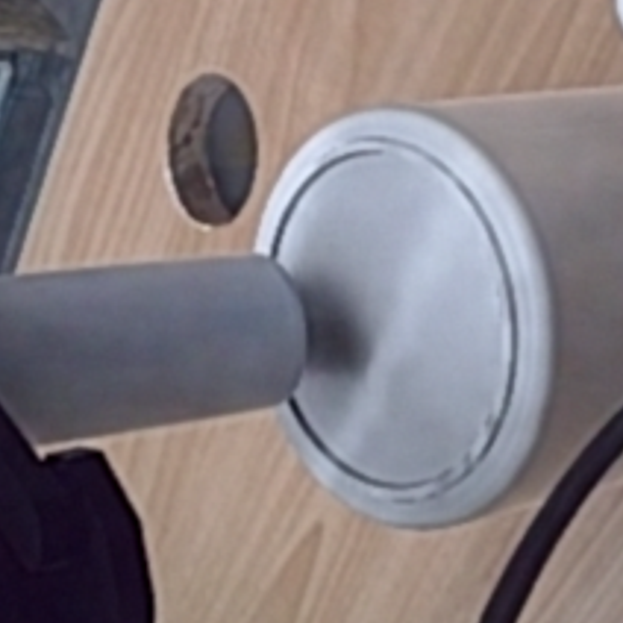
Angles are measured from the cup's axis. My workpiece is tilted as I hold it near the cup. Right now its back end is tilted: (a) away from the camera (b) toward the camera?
a
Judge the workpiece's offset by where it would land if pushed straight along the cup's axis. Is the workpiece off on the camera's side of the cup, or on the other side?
the other side
